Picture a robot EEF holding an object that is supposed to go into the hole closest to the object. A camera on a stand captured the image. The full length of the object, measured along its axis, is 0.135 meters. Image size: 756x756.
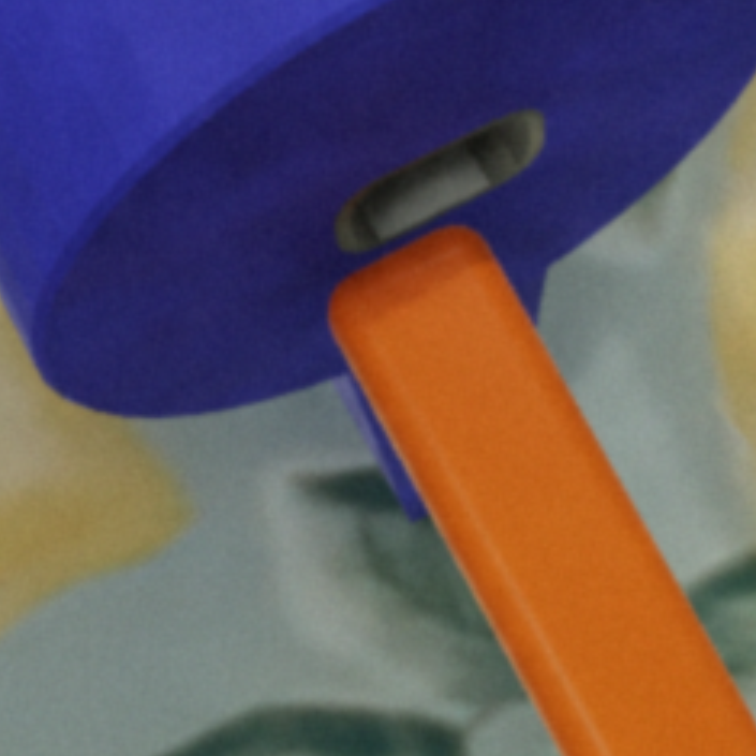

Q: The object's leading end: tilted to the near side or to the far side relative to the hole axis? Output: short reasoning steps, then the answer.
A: If it were straight, the object would be seen about 69° from end-on
It's seen about 79° from end-on
Its rear end leans 79 - 69 = 10° to the far side, so its leading end points to the near side
So: near side

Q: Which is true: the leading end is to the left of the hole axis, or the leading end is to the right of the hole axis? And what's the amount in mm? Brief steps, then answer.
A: Leading end at (392, 256), hole at (442, 181)
Gap along the axis ≈ 3.0 mm
Pushed straight in, it lands at (370, 218)
Its miss has a component of 80.2 px left
Scale that way ≈ 15.73 px/mm
Offset = 80.2 / 15.73 = 5.1 mm
So: 5.1 mm left

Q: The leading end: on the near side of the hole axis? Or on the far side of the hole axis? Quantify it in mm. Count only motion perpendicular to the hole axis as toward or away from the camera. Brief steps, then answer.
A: Leading end at (392, 256), hole at (442, 181)
Gap along the axis ≈ 3.0 mm
Pushed straight in, it lands at (370, 218)
Its miss has a component of 4.4 px to the near side
Scale that way ≈ 5.76 px/mm
Offset = 4.4 / 5.76 = 0.8 mm
So: 0.8 mm to the near side

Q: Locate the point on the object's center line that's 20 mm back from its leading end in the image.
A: (545, 532)

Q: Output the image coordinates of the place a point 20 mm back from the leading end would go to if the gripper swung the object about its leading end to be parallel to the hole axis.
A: (547, 522)
